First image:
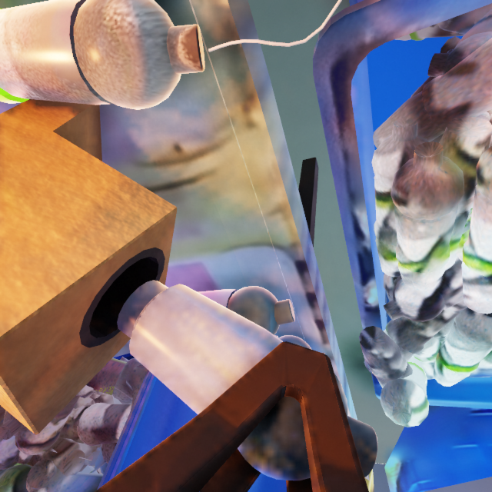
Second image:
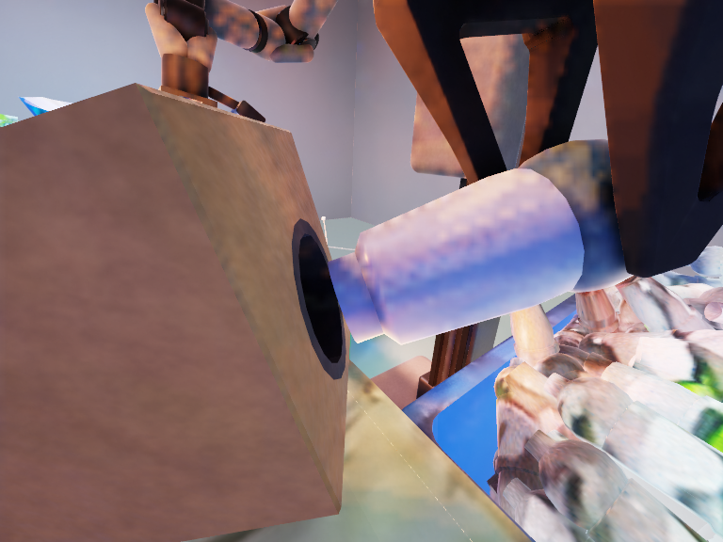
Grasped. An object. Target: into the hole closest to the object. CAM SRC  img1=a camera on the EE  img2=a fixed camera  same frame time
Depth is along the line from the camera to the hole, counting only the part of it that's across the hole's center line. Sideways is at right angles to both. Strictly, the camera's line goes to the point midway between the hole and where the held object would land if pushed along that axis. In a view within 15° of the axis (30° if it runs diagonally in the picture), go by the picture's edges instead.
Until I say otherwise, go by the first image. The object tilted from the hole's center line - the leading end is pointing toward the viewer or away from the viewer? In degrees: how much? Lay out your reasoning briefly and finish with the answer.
If it were straight, the object would be seen about 71° from end-on
It's seen about 63° from end-on
Its back end leans 71 - 63 = 8° toward the viewer, so its leading end points away from the viewer
So: away, 8°
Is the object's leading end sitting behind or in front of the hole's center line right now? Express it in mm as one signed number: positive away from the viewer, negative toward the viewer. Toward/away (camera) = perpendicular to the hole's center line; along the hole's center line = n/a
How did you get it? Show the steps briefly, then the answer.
The first image: leading end at (140, 305), hole at (127, 296)
The second image: leading end at (343, 301), hole at (323, 297)
Let g be the gap along the axis, d the offset away from the first image's camera, and s the offset downward in the first image
s ≈ 0.0 mm
In the first image it looks 5.9 mm out along the axis: 0.93 g + 0.37 d = 5.9
In the second image it looks 2.4 mm across the axis (down is positive): 0.77 d - 0.64 s = 2.4
Solving: g = 5.1 mm, d = 3.1 mm
So: 3.1
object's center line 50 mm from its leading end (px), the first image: (254, 385)
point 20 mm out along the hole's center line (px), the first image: (171, 327)
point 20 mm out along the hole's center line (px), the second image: (397, 278)
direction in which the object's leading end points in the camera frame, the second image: [-0.94, 0.34, 0.00]
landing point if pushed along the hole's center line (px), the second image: (324, 306)
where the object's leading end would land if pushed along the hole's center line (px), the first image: (130, 298)
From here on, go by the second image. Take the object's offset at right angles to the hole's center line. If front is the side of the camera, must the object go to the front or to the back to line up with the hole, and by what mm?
To the back, 1.9 mm.
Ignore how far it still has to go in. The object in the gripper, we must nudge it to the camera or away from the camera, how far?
Away from the camera, 1.9 mm.
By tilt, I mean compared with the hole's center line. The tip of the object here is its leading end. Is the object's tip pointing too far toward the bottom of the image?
Yes
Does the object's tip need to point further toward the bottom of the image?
No
